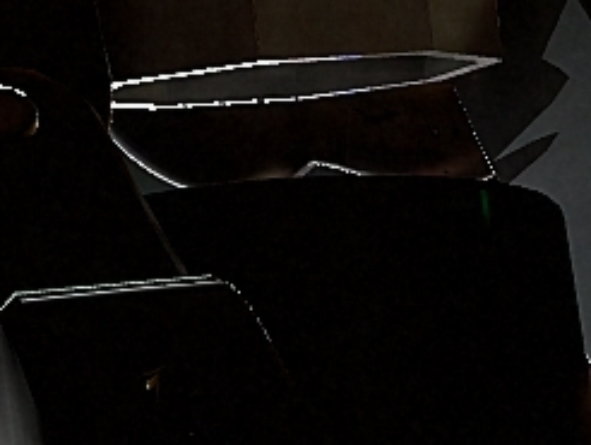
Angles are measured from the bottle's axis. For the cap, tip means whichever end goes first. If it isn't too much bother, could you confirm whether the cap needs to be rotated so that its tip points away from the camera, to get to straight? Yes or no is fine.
No
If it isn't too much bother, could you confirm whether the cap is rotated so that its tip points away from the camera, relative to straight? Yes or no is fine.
Yes
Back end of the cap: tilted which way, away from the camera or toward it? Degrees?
Toward the camera, 7°
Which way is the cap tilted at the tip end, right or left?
Right
